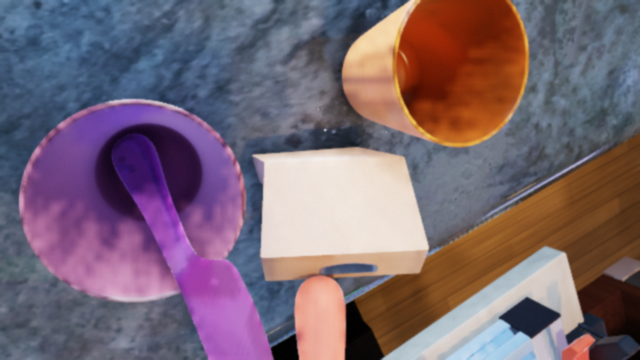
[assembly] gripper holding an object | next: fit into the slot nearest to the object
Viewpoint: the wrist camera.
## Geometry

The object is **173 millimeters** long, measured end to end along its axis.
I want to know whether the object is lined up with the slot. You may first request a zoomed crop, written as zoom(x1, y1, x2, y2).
zoom(260, 160, 460, 360)
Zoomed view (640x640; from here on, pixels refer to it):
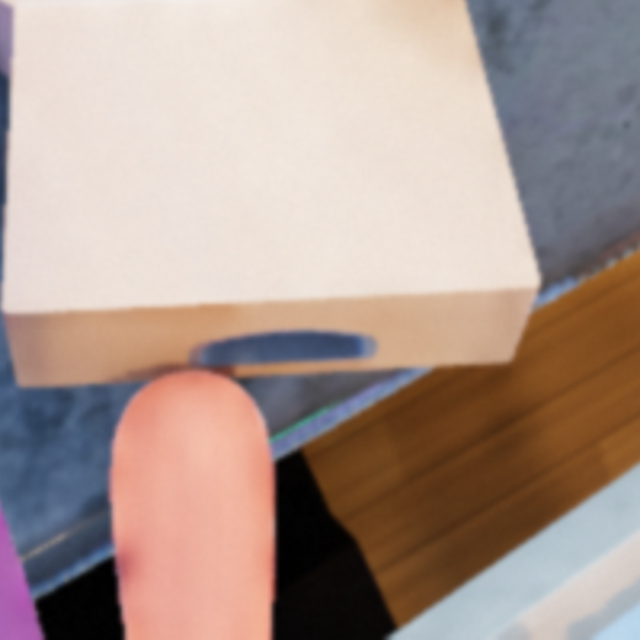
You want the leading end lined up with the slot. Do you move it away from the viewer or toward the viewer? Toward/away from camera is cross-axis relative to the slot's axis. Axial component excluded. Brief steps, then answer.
Leading end at (190,378), slot at (283,347)
Gap along the axis ≈ 1.4 mm
Pushed straight in, it lands at (190,370)
Its miss has a component of 14.7 px away from the viewer
Scale that way ≈ 3.36 px/mm
Offset = 14.7 / 3.36 = 4.4 mm
=> toward
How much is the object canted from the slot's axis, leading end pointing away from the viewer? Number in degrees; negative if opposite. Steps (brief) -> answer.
Leading end at (190,378)
30 mm back along its center line: (200,582)
If it were straight, that would be at (204,587)
The difference has a component of 4.8 px toward the viewer
At about 2.77 px/mm, that's 4.8 / 2.77 = 1.7 mm
Its tail end leans asin(1.7 / 30) = 3° that way, so its leading end points away from the viewer
=> 3
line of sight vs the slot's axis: 61 deg
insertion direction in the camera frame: [-0.06, -0.75, 0.66]
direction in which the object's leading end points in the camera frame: [-0.04, -0.71, 0.70]
